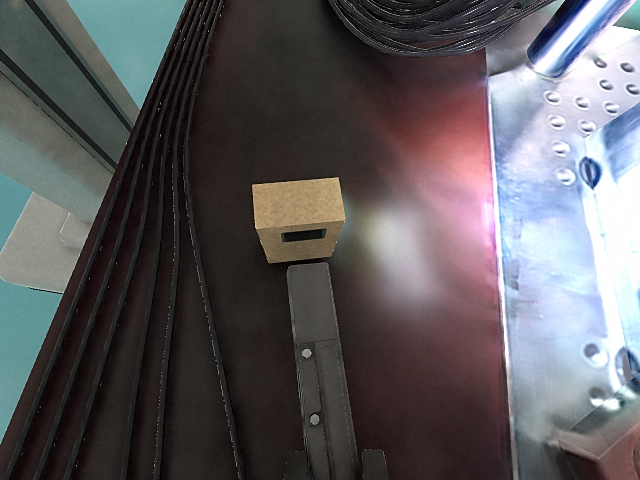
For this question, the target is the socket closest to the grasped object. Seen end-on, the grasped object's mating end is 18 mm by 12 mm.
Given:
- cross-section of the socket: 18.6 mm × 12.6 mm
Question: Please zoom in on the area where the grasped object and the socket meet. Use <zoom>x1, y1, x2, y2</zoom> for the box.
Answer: <zoom>210, 150, 490, 430</zoom>
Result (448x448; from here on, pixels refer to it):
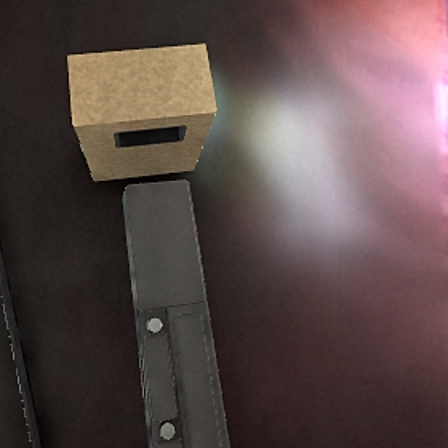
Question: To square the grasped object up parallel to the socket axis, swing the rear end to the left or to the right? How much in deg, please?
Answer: left, 0.4°
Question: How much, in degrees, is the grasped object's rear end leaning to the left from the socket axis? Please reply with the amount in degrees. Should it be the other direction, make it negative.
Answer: -0.4
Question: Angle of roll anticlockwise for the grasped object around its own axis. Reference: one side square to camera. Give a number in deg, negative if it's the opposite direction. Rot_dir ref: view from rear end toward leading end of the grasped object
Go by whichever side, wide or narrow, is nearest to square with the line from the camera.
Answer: -10.0
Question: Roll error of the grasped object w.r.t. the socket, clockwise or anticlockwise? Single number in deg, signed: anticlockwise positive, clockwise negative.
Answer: -6.8
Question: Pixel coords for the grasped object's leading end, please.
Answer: (154, 186)
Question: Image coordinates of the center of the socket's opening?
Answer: (150, 137)
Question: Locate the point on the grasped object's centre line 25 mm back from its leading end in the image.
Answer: (166, 276)
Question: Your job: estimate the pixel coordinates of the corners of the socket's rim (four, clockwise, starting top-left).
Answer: (117, 133), (183, 126), (179, 140), (119, 147)
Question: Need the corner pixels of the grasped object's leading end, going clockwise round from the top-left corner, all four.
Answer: (125, 183), (189, 178), (181, 189), (121, 195)
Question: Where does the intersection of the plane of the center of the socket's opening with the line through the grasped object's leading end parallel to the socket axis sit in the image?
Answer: (148, 136)
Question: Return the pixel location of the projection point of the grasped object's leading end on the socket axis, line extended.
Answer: (156, 187)
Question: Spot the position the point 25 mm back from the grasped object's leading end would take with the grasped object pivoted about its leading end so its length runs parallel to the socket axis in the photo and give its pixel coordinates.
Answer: (165, 277)
